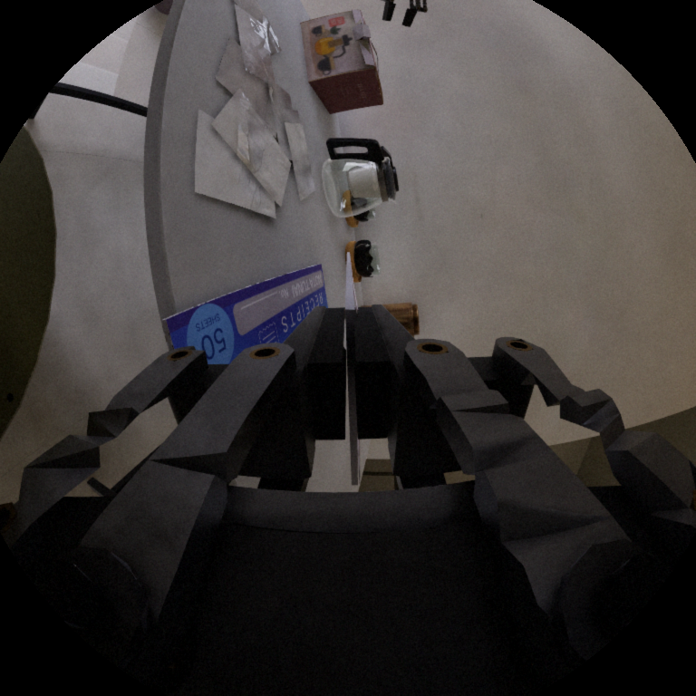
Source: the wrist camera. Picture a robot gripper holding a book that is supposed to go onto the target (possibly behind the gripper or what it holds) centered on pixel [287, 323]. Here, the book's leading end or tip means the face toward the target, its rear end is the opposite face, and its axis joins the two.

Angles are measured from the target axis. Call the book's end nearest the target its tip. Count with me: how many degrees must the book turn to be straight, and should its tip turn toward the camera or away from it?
13 degrees, away from the camera.
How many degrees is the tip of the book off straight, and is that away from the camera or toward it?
13°, toward the camera
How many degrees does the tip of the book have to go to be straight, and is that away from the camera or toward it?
13°, away from the camera
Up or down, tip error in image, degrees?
Up 3°
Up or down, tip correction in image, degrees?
Down 3°
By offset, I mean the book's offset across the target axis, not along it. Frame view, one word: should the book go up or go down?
down
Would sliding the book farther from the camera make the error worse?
No
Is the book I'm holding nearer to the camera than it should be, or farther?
It's nearer than it should be.
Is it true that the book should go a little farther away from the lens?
Yes
